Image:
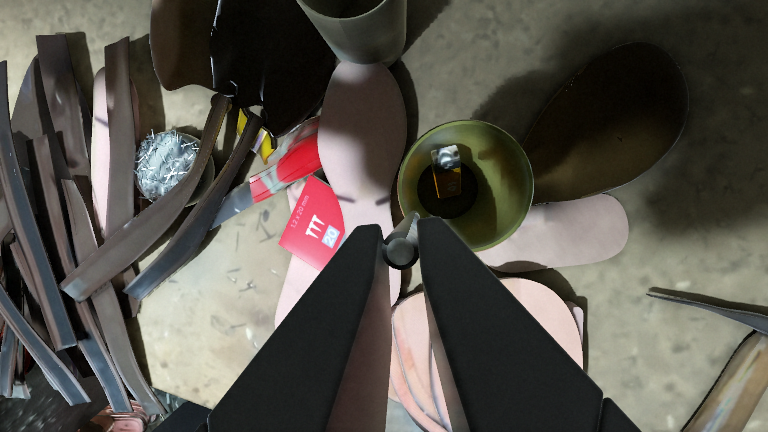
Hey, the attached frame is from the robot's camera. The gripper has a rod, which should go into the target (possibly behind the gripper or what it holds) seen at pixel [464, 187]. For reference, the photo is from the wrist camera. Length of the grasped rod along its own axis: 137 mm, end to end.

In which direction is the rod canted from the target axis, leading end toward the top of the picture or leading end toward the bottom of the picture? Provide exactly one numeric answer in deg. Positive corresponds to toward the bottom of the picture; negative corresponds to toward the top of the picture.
+1
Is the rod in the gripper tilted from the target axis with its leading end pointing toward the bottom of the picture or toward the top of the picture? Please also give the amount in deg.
1 degree down
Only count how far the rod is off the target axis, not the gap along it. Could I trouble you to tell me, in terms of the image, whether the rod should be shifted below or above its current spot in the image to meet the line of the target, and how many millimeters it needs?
Above, 15.3 mm
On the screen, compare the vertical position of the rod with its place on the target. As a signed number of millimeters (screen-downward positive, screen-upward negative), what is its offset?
+15.3 mm
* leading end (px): [414, 216]
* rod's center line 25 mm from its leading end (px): [413, 218]
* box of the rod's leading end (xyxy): [408, 210, 419, 222]
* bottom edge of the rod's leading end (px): [414, 222]
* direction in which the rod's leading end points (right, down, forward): [0.10, -0.04, 0.99]
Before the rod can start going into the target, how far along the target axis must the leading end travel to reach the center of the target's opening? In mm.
Hard to tell from nearly end-on: probably 0 to 15 mm. A side view would help.
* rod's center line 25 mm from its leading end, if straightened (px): [413, 219]
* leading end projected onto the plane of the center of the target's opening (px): [414, 215]
